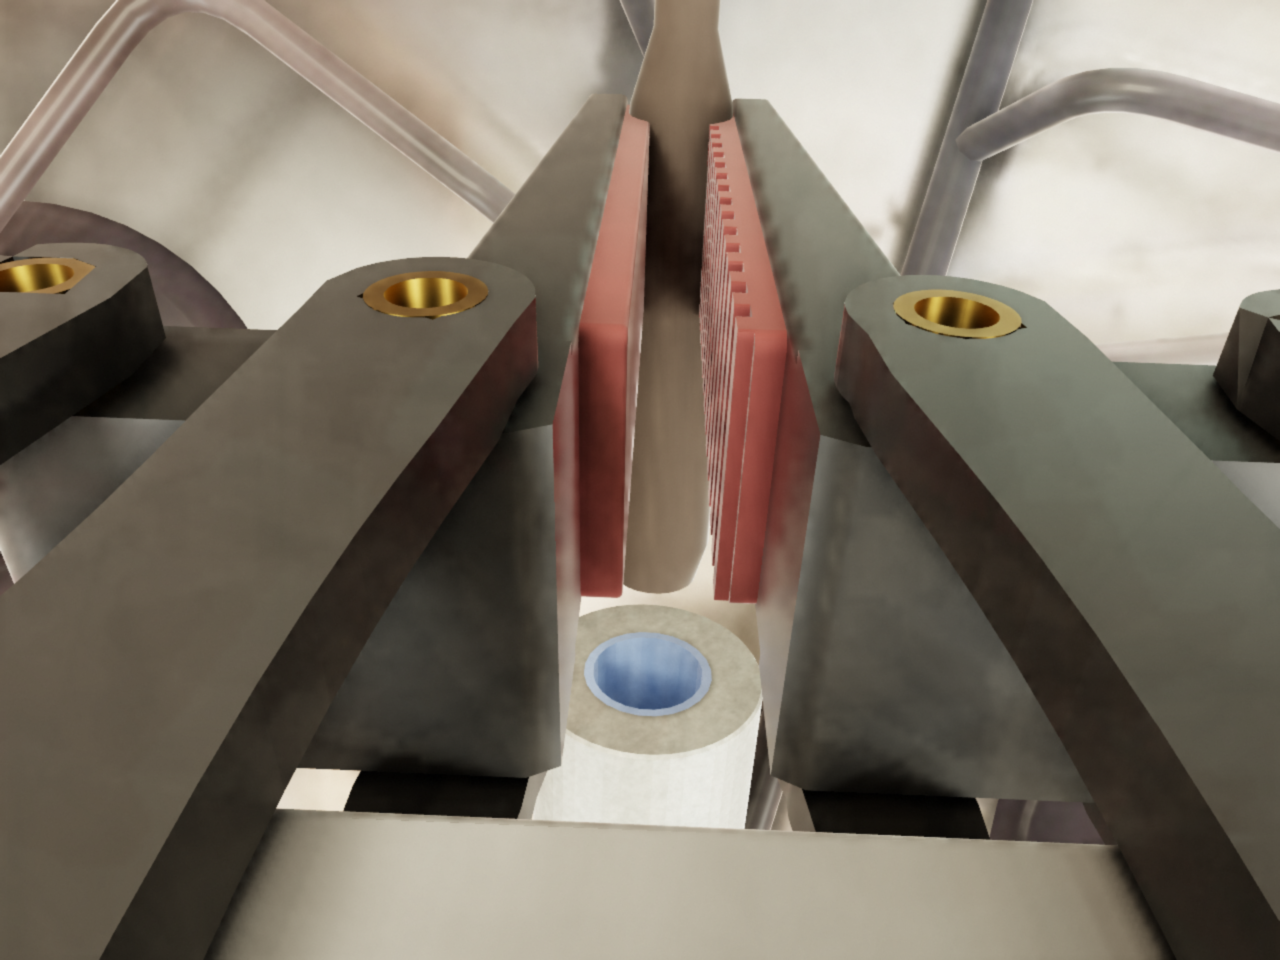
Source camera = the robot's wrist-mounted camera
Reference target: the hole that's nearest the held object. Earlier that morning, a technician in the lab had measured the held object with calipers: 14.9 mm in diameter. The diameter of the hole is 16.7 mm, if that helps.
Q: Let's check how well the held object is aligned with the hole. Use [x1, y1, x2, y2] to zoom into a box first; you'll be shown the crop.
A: [330, 100, 1030, 800]
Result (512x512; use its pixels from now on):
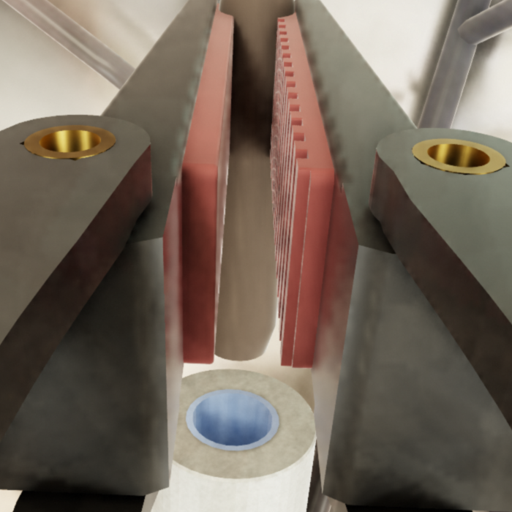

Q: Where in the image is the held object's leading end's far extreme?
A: [237, 333]

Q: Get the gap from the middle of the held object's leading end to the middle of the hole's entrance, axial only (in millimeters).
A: 16.2 mm

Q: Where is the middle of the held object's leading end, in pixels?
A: [236, 348]

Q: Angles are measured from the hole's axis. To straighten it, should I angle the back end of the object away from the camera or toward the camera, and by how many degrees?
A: Toward the camera, 2.5 degrees

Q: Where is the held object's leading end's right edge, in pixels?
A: [267, 350]

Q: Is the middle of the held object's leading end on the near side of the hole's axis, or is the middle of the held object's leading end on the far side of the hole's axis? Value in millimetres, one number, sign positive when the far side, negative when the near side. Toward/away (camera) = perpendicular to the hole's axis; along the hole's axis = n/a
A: +2.0

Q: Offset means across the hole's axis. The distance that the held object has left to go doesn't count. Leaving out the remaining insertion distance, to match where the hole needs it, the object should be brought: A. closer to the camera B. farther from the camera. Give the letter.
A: A

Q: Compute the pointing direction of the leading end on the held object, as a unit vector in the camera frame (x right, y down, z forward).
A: [-0.04, 0.90, 0.44]

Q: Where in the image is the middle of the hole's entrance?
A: [232, 418]

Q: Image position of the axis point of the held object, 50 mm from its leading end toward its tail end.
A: [251, 97]

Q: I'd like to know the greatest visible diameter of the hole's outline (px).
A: 80 px

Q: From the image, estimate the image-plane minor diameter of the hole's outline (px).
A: 52 px

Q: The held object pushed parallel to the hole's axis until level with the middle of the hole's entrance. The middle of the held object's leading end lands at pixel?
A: [232, 412]

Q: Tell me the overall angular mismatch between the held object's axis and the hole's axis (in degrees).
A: 2.5 degrees
